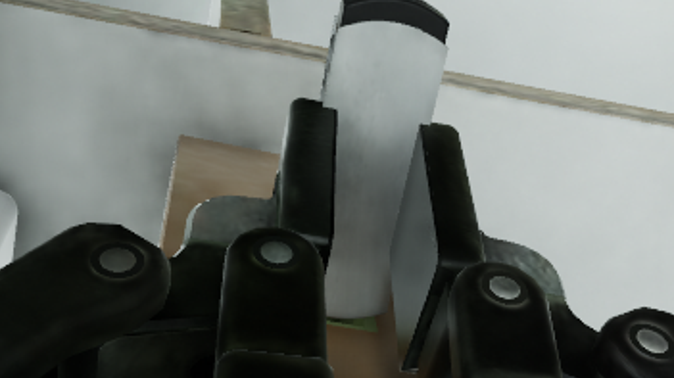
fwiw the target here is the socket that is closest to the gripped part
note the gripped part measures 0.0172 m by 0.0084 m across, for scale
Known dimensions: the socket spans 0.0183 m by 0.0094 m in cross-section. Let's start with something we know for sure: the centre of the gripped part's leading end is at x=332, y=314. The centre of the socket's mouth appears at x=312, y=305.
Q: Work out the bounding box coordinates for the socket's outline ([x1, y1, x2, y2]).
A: [260, 283, 364, 327]
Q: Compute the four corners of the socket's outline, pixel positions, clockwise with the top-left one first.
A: x=260, y=283, x=359, y=300, x=364, y=327, x=261, y=309
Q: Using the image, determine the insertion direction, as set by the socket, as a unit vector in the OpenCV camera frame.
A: [-0.24, 0.88, 0.40]
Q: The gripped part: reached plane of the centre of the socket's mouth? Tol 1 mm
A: Yes
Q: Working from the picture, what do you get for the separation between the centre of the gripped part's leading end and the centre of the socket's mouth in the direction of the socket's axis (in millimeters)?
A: 0 mm
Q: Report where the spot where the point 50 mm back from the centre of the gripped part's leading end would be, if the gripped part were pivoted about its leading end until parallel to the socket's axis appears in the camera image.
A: x=408, y=38
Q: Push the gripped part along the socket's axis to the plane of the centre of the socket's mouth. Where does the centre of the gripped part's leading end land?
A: x=331, y=316
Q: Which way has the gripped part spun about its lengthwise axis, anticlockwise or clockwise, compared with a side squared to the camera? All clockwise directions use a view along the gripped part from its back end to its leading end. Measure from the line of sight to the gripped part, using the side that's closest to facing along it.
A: Anticlockwise
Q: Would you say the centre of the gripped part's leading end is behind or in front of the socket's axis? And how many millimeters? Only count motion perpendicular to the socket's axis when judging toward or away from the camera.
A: In front, 2 mm
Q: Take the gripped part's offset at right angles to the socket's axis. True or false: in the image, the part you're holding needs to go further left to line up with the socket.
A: True
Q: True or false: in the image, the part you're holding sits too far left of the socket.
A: False
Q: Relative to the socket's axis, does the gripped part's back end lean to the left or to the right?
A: Left
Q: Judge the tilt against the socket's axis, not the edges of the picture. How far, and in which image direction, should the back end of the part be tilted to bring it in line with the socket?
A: 3° to the right
